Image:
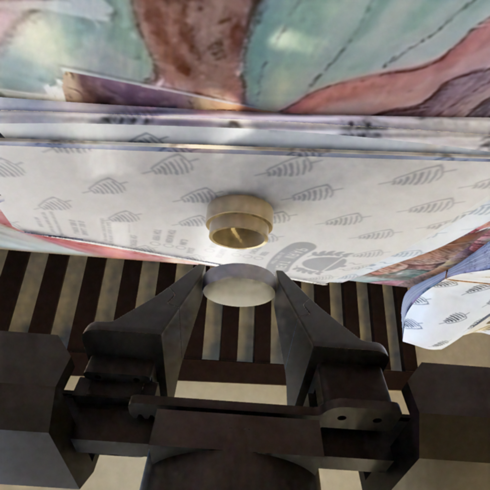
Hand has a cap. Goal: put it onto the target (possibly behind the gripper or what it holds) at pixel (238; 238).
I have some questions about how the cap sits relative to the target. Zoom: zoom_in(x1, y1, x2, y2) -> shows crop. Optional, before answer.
zoom_in(160, 190, 300, 330)
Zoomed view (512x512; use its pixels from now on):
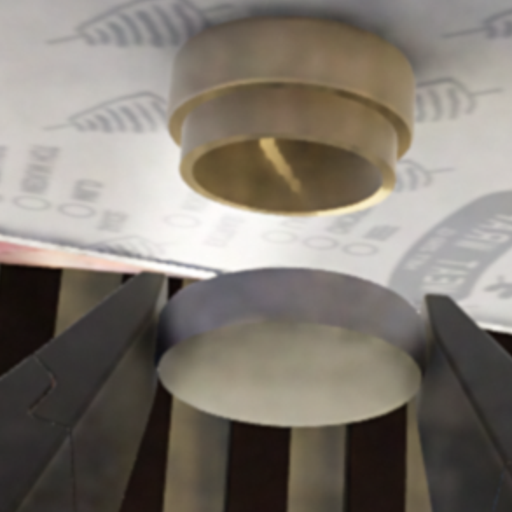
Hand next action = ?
Tilt the cap's tail end 9.4° further from the camera, pivoting on its leading end. Shift the cap 1.9 mm to the left. Then push it straight on.
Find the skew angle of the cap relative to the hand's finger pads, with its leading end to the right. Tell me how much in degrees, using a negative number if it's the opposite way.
-1.7
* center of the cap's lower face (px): (291, 327)
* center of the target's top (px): (287, 178)
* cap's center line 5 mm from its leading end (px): (290, 358)
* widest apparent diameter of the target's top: 218 px
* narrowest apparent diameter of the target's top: 84 px
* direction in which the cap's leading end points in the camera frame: [0.03, -0.86, 0.51]
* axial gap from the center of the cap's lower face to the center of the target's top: 23.8 mm
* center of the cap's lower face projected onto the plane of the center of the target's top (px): (299, 179)
